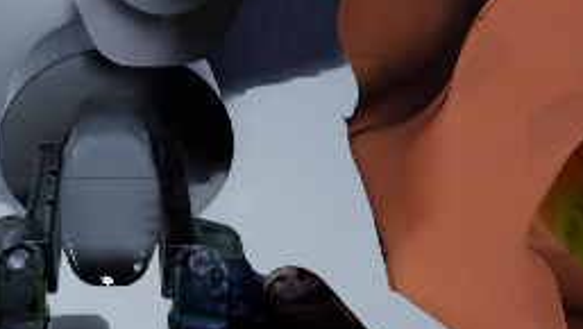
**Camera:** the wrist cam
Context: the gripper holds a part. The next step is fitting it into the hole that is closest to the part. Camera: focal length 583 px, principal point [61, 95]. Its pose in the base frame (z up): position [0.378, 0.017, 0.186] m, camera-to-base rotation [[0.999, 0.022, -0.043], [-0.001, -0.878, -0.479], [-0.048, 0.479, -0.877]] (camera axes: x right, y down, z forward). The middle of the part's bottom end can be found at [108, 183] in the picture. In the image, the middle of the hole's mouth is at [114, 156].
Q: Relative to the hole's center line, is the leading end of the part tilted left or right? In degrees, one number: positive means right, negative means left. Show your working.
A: Leading end at [108, 183]
20 mm back along its center line: [109, 209]
If it were straight, that would be at [110, 227]
The difference has a component of 0.2 px left
At about 3.57 px/mm, that's 0.2 / 3.57 = 0.1 mm
Its tail end leans asin(0.1 / 20) = 0° that way
So: 0
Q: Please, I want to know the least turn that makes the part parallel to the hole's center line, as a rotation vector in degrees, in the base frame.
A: [16, 1, 0]
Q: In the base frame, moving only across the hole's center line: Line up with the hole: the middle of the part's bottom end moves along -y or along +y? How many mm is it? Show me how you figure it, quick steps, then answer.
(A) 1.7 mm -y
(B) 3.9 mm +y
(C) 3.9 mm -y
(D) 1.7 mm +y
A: Move right ≈ 2.3 mm, along [1.00, 0.08, 0.00]
Move farther from the camera ≈ -3.7 mm, along [0.08, -1.00, 0.00]
y: 2.3 × 0.08 + -3.7 × -1.0 = 3.9 mm
So: B
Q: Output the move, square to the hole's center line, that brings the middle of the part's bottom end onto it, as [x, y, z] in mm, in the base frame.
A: [2.0, 3.9, 0.0]
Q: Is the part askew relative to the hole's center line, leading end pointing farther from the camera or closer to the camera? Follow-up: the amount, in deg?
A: Farther, 17°
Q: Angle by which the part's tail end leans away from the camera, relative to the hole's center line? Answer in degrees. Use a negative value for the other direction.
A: -17
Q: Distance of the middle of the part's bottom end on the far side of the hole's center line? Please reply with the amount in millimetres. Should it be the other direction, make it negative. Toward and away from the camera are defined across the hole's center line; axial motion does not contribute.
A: 3.7
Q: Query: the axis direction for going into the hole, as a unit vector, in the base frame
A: [0.00, 0.00, -1.00]
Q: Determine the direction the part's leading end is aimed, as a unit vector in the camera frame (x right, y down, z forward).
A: [0.07, -0.21, 0.98]
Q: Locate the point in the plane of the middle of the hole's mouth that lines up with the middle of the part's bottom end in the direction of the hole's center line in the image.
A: [107, 165]
